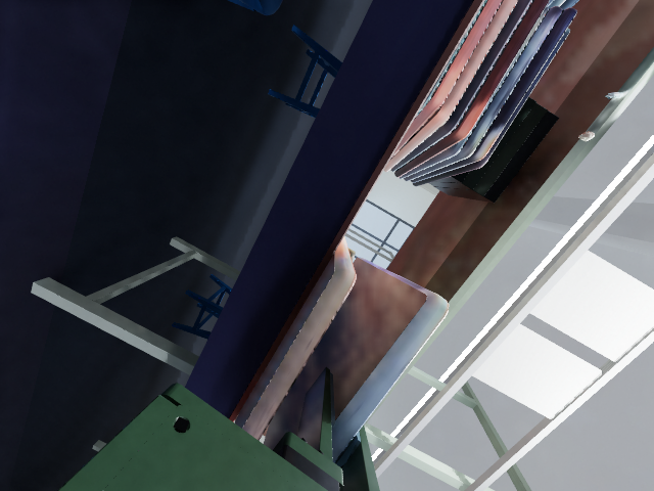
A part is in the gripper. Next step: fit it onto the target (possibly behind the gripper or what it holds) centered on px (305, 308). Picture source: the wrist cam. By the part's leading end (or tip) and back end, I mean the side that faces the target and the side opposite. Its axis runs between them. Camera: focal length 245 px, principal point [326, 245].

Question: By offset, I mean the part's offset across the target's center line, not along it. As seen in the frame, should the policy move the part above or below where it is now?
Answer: Above

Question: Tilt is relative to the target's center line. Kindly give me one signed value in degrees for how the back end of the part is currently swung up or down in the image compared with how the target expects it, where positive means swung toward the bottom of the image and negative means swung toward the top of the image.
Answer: +7°
